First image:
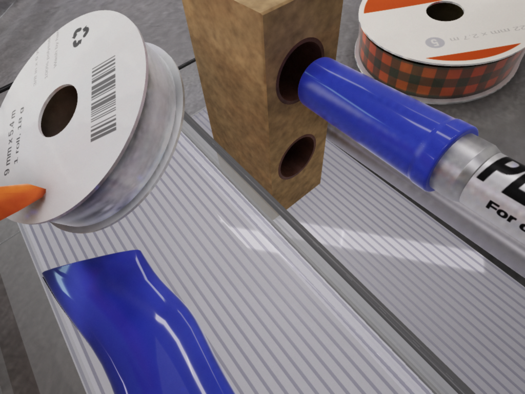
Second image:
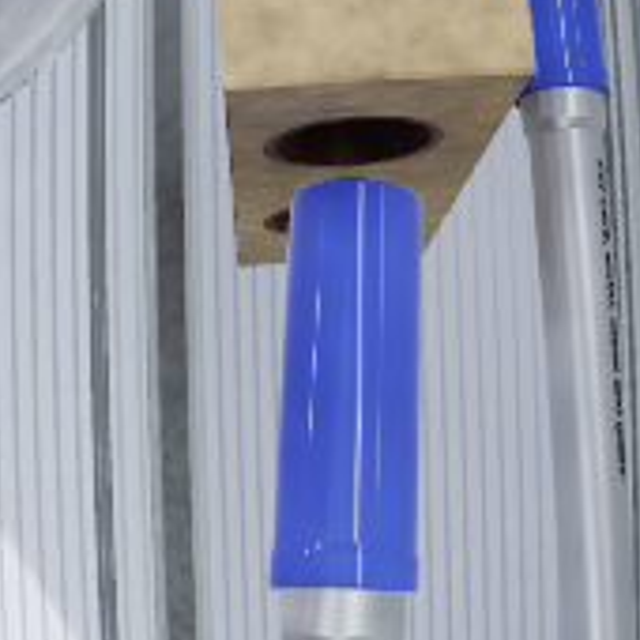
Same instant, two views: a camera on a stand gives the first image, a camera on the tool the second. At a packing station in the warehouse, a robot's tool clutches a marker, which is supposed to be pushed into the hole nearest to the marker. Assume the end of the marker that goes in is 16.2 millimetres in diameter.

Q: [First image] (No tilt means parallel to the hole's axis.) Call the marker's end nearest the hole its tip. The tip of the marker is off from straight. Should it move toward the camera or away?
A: toward
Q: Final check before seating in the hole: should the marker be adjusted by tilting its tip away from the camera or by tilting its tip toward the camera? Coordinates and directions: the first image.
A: It should be adjusted by tilting its tip 9° toward the camera.
